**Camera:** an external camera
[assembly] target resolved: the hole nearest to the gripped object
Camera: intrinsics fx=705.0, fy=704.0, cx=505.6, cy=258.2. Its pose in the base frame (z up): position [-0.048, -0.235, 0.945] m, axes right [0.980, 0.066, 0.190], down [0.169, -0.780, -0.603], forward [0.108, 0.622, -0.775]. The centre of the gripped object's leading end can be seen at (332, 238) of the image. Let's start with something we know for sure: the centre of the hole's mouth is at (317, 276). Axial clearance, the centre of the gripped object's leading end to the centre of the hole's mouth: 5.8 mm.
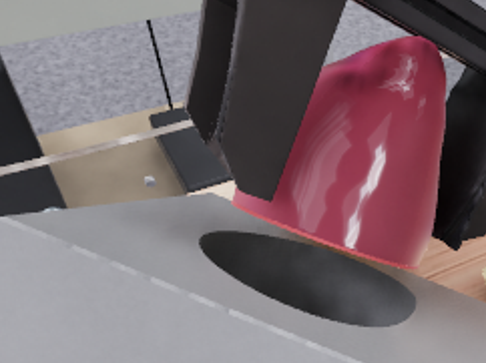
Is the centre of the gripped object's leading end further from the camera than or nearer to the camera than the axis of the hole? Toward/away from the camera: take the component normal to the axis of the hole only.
Further
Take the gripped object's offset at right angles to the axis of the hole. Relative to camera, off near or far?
Far
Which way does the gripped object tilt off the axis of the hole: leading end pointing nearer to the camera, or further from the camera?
Nearer
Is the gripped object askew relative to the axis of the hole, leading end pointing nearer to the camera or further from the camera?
Nearer
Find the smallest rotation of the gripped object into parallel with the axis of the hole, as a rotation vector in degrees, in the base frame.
[9, -1, -1]
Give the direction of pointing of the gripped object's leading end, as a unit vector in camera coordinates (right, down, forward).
[-0.34, 0.94, 0.02]
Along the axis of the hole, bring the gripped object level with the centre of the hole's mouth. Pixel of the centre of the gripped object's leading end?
(323, 263)
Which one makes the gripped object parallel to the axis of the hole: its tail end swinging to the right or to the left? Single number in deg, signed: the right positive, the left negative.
-1
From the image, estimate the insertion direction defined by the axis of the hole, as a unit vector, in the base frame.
[-0.18, -0.63, -0.76]
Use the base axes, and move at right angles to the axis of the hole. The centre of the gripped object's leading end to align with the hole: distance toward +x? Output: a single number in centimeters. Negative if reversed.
0.1
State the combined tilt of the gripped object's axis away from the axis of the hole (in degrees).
9°
